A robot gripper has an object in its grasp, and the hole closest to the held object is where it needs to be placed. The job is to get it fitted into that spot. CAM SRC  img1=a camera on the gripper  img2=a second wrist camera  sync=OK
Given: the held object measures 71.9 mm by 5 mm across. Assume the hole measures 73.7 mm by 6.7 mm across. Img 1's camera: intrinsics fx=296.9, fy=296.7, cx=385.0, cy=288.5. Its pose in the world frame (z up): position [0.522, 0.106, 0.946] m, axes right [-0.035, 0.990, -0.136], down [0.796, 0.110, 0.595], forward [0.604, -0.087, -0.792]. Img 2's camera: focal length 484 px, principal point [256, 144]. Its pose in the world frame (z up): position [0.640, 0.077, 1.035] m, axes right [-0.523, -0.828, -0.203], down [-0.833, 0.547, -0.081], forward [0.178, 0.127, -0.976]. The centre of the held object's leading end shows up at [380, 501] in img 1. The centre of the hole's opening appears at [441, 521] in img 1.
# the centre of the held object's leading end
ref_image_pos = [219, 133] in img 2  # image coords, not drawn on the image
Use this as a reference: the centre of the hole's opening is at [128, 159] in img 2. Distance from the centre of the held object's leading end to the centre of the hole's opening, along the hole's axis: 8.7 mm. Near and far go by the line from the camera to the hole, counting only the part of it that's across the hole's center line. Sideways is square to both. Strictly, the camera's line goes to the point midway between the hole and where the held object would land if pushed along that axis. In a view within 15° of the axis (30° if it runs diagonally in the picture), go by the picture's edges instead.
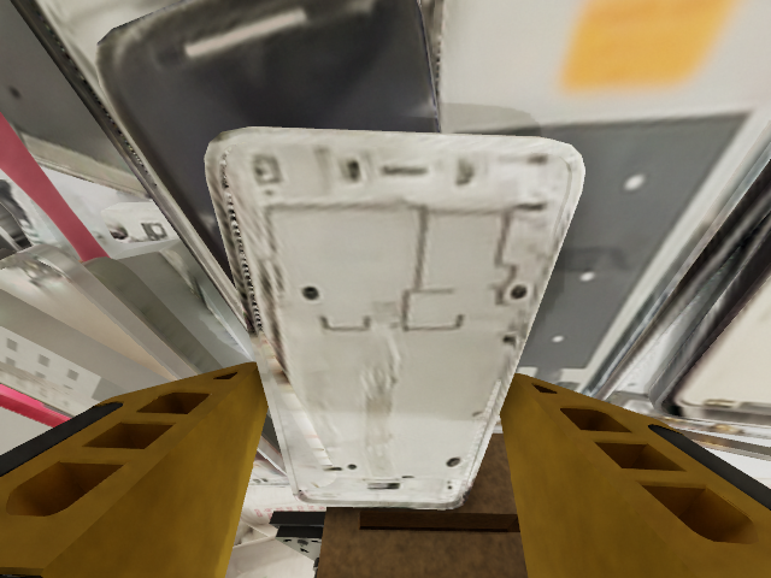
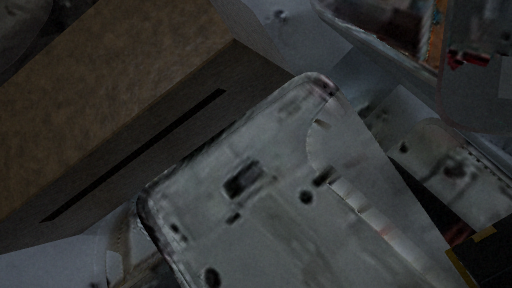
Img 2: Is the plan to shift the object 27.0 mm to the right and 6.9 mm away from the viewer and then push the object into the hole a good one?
No. That move goes the wrong way. Swing the object's back end 2° to the left and 5° toward the viewer, pivoting on its leading end. Move the object 27.0 mm to the left and 6.9 mm away from the viewer. Then slide it straight in.
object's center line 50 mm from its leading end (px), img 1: [383, 433]
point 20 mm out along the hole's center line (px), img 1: [448, 505]
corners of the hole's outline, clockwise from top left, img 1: [358, 510], [521, 514], [526, 532], [357, 529]
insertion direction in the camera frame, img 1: [-0.04, 0.80, 0.60]
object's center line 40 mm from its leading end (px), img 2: [295, 248]
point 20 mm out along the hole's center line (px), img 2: [160, 216]
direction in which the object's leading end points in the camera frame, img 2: [-0.55, -0.83, 0.09]
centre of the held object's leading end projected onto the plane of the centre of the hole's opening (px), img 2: [204, 109]
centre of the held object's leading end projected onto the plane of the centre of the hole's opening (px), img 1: [379, 508]
